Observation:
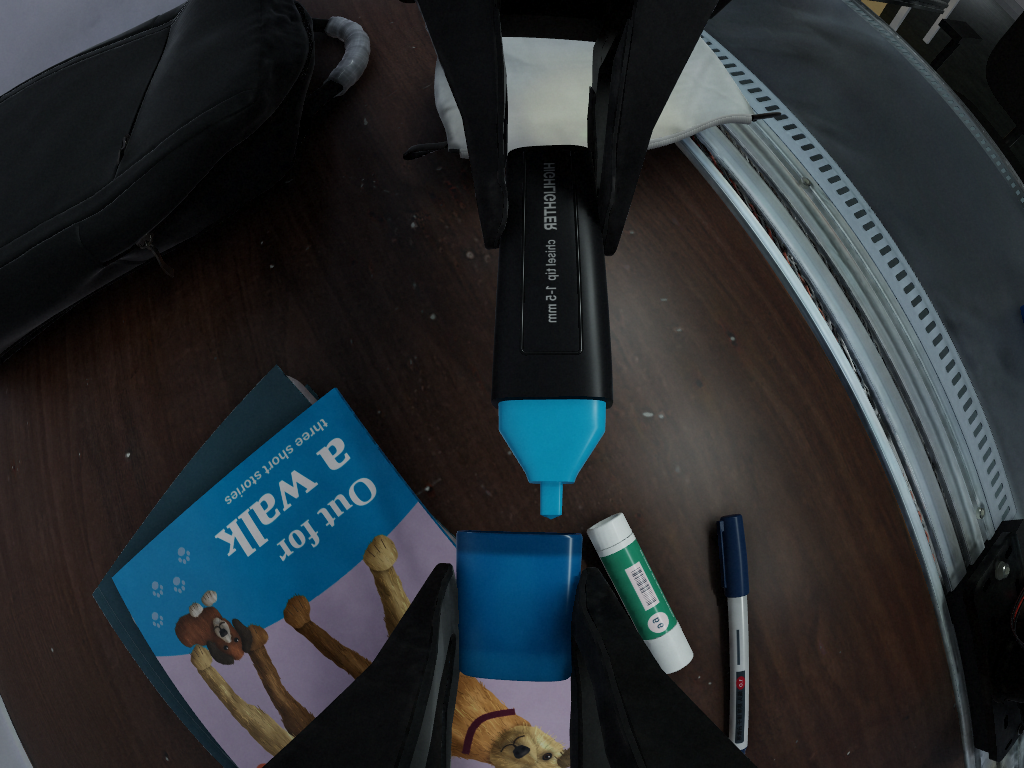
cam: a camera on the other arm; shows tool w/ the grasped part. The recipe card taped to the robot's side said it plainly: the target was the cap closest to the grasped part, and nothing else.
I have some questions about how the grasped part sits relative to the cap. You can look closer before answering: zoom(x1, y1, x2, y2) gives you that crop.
zoom(390, 320, 700, 630)
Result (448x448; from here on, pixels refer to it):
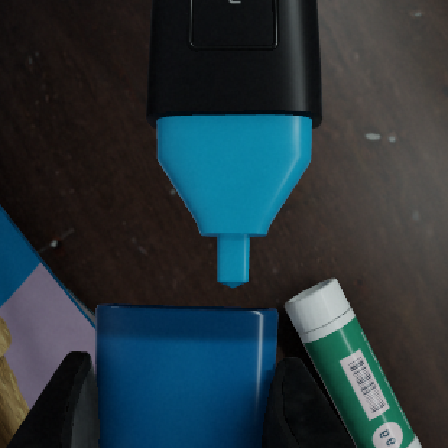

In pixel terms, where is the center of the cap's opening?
[187, 307]

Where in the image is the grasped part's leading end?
[232, 288]

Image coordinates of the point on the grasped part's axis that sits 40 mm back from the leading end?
[234, 34]

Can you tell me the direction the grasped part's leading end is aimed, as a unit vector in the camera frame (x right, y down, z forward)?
[-0.03, 0.96, -0.28]

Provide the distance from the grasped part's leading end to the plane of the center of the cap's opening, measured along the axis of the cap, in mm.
3.1 mm

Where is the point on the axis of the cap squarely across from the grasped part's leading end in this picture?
[188, 287]

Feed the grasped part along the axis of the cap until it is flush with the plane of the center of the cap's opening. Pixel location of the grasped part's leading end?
[232, 309]

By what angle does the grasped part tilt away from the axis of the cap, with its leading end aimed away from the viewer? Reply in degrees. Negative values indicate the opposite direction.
-1

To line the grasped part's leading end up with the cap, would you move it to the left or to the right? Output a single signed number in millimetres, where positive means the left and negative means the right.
6.6

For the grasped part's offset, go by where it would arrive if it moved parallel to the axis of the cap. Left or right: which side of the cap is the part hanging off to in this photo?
right

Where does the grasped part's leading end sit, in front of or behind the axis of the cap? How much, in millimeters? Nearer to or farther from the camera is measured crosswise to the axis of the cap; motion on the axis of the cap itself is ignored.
Unclear from this view: probably between 16.0 mm in front and 3.0 mm behind. I'd look again from closer, or from another side.
